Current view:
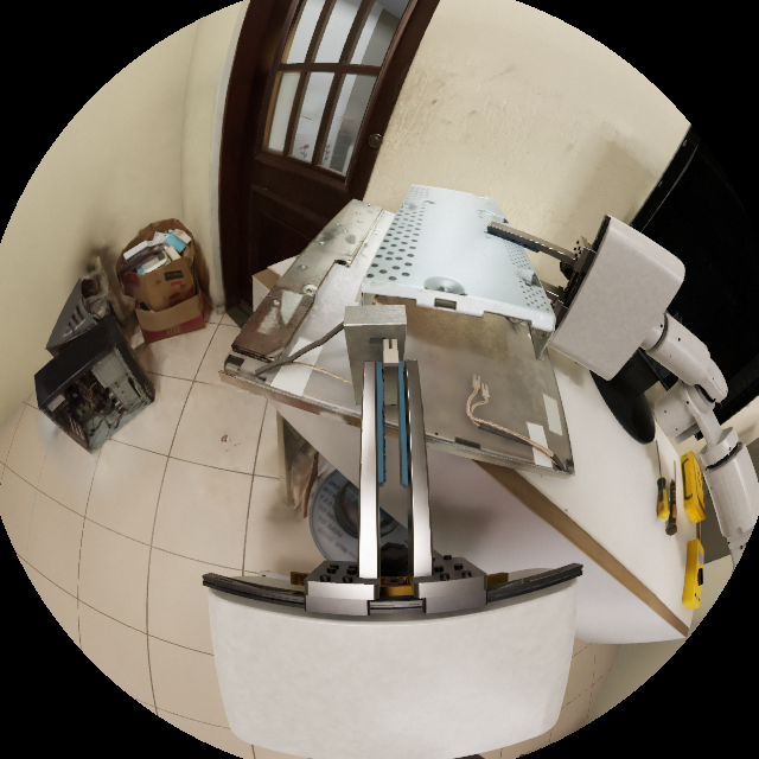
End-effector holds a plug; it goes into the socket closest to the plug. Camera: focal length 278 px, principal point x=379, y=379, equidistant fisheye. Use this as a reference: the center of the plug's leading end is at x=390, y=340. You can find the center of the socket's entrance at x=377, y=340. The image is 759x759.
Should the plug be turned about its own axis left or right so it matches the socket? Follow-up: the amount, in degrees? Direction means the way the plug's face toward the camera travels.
Hard to tell from this view: somewhere between 13.0° left and 17.0° right. A closer look or another angle would help.
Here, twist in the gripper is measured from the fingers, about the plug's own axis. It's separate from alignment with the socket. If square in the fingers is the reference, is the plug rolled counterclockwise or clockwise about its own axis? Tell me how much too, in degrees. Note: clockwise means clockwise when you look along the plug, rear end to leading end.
Can't tell exactly from this view: probably between 22.0° clockwise and 7.0° counterclockwise. A closer look or another angle would help.
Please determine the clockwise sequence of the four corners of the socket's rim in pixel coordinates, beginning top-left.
x=369, y=337, x=385, y=337, x=385, y=343, x=369, y=343
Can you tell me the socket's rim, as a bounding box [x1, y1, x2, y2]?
[369, 337, 385, 343]
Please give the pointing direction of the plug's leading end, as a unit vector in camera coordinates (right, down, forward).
[-0.02, -0.87, 0.49]
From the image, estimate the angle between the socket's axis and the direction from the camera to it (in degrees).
47.2
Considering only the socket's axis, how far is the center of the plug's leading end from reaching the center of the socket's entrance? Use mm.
1 mm
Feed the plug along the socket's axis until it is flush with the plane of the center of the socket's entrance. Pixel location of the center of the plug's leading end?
x=390, y=339
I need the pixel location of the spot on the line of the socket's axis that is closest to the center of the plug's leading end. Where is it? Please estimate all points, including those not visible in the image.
x=377, y=341
